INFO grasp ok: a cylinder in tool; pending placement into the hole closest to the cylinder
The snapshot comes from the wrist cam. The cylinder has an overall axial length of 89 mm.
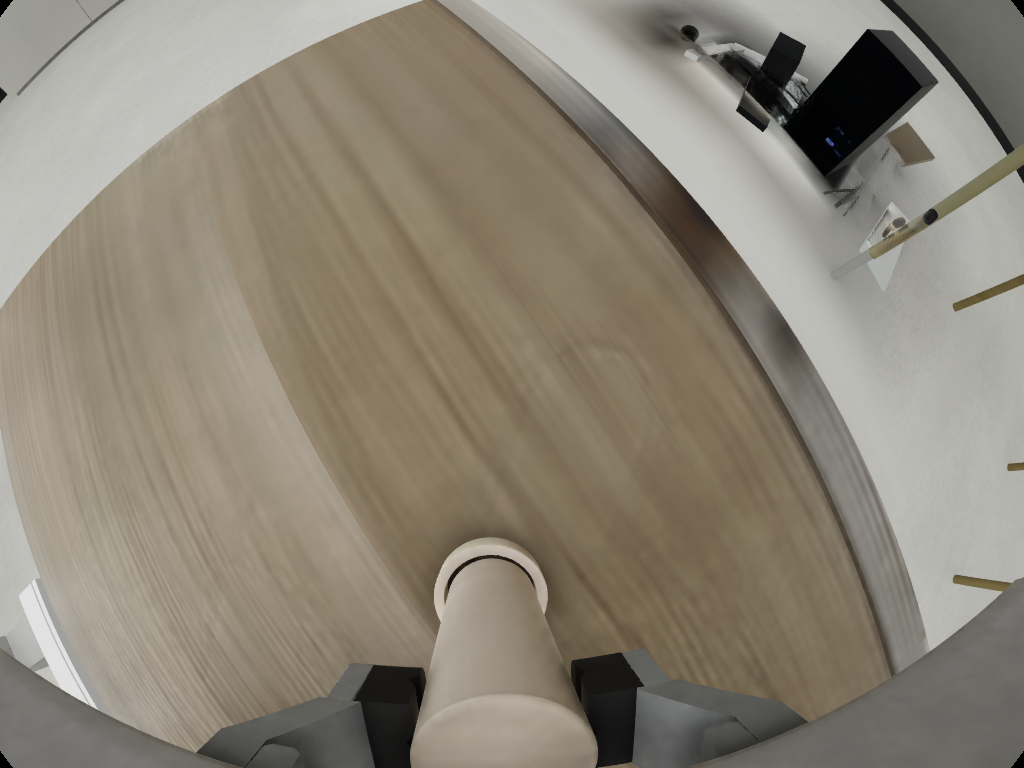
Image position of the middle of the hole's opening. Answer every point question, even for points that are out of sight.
(490, 599)

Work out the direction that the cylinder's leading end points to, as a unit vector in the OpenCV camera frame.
[-0.06, 0.15, 0.99]

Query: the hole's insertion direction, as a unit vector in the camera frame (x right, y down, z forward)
[-0.06, 0.17, 0.98]

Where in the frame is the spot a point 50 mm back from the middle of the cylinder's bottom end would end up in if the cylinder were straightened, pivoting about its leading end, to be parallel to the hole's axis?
(494, 663)

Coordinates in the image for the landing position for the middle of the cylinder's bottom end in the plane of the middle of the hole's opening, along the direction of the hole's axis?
(491, 594)

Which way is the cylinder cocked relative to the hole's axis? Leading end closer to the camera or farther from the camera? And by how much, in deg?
Closer, 1°

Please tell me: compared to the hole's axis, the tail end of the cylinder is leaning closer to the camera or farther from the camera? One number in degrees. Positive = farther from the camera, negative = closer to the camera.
1

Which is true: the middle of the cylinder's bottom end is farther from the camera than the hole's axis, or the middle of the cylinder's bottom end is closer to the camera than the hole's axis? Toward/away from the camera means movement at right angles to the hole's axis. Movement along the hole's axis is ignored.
Closer

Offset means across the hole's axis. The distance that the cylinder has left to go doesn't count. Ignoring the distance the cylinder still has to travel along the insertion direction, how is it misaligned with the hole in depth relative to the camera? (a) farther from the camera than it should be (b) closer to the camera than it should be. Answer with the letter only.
b
